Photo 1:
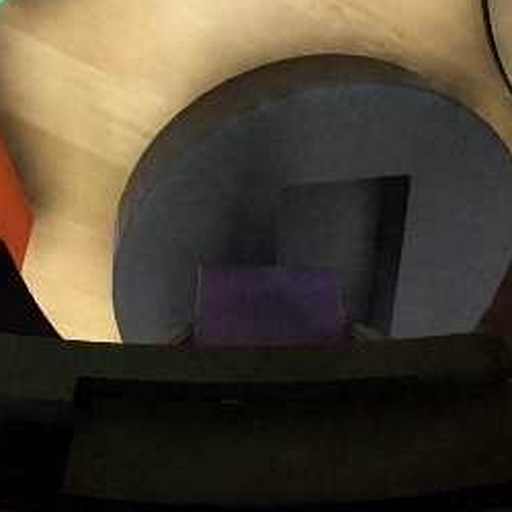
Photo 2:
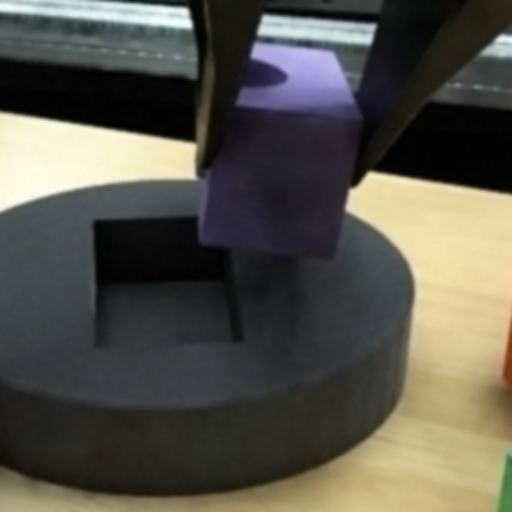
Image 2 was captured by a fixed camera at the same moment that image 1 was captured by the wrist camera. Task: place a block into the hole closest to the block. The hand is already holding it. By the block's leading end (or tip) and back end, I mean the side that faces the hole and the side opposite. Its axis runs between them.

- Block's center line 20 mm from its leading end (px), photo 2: (271, 137)

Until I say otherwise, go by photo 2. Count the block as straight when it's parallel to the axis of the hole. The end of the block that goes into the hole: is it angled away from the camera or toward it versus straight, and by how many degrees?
Toward the camera, 5.8°
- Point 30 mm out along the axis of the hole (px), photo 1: (368, 349)
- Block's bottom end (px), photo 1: (259, 358)

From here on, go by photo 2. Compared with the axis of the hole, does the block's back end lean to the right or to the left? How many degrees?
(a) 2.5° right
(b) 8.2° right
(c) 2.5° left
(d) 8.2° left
b

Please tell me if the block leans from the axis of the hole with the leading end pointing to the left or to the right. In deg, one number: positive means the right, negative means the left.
-8.2

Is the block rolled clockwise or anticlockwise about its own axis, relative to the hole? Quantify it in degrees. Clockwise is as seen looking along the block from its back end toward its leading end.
Clockwise, 2.0°
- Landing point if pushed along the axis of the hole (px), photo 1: (251, 328)
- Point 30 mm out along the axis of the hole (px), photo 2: (161, 176)

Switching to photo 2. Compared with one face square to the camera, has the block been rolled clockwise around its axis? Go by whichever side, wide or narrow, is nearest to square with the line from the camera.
No
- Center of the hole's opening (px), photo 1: (338, 289)
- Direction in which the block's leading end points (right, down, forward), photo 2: [-0.10, 0.85, 0.52]
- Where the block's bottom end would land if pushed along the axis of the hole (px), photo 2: (257, 254)
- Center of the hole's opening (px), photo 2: (162, 276)

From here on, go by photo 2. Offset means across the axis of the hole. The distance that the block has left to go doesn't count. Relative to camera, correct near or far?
Near
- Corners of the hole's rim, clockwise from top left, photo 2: (92, 219), (224, 214), (244, 342), (89, 347)
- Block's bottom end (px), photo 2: (259, 207)

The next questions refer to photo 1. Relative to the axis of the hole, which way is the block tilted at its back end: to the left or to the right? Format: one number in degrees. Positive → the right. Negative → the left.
-9.7

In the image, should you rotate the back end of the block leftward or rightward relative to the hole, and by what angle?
Rightward, 9.7°
